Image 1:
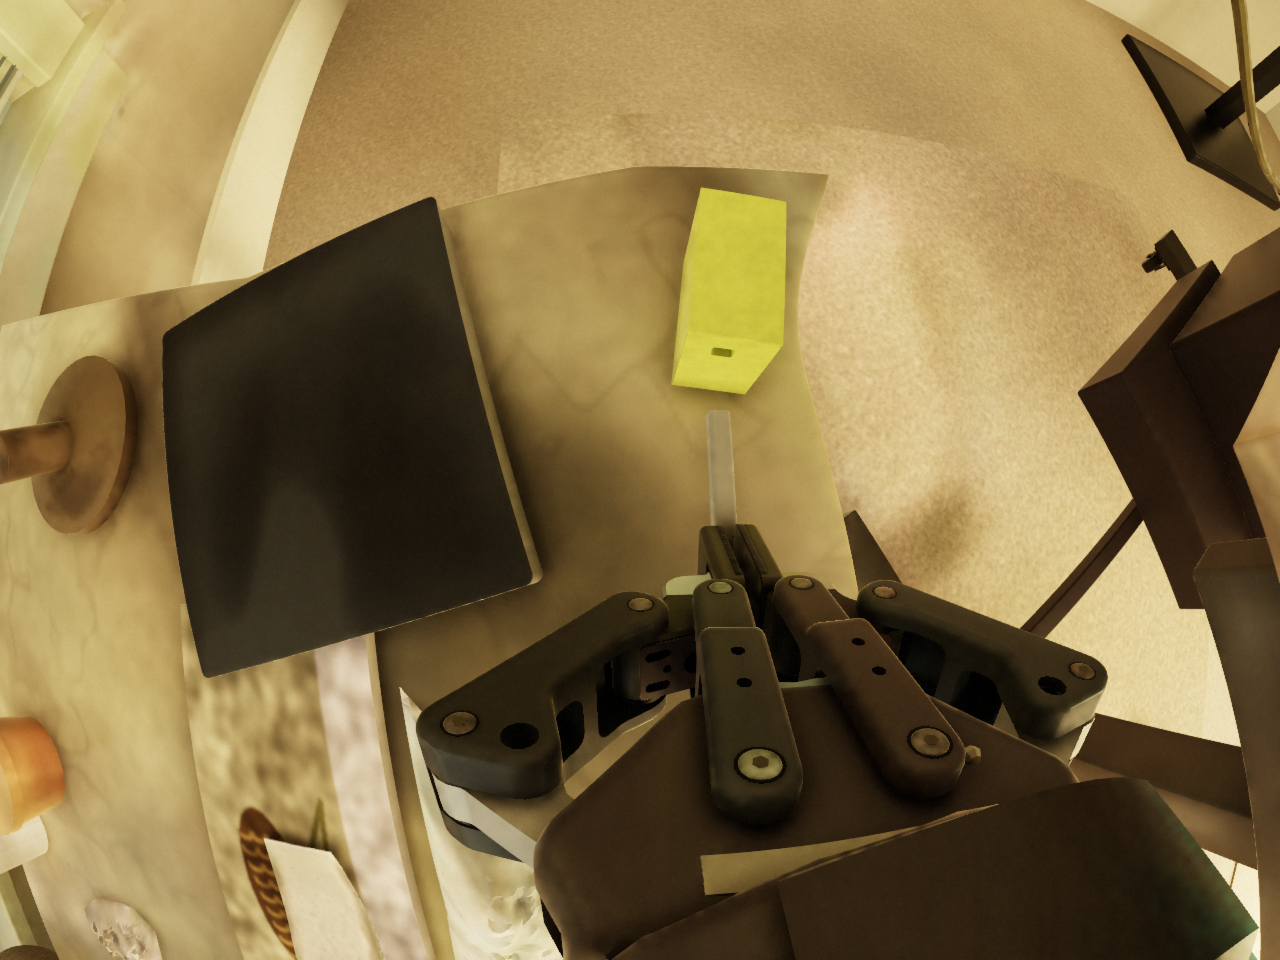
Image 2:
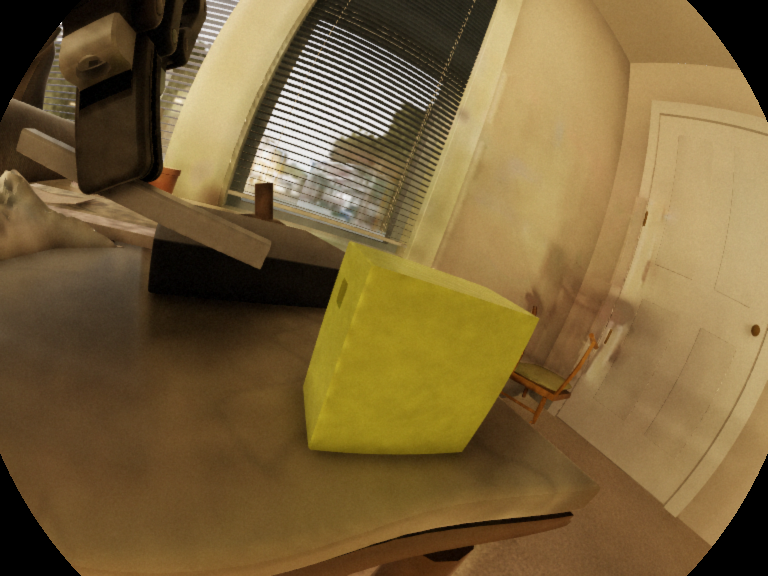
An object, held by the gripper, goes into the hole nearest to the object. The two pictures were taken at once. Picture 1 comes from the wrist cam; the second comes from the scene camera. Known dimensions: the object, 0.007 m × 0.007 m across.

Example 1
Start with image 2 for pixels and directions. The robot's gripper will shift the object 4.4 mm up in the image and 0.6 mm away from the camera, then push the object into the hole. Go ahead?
No. That move goes the wrong way. Tilt the object's back end 8° down in the image and 9° away from the camera, pivoting on its leading end. Roll it 2° counterclockwise, as seen from its back end. Shift the object 4.4 mm down in the image and 0.6 mm away from the camera. Then slide it straight in.
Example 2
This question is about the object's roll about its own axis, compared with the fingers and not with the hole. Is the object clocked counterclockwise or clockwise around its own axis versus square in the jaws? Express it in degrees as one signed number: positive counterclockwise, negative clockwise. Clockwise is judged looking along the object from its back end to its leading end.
-4
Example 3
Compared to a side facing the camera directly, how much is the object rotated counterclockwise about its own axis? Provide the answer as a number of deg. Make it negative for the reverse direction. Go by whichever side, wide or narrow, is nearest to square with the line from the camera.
-15
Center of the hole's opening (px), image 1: (722, 352)
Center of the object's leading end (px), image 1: (717, 414)
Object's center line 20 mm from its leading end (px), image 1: (721, 473)
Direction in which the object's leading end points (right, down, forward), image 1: [-0.01, -0.95, 0.30]
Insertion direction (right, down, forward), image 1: [0.11, -0.98, 0.13]
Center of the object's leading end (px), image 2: (265, 254)
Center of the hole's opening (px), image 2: (341, 292)
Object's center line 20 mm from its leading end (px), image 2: (198, 224)
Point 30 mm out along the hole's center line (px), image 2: (237, 264)
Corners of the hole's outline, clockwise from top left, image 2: (344, 276), (348, 284), (339, 310), (336, 300)
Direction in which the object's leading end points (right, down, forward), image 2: [0.79, 0.37, 0.49]
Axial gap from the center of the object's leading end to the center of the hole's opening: 23.1 mm
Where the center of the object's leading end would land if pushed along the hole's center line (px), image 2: (346, 277)
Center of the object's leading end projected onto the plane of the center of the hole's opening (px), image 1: (722, 347)
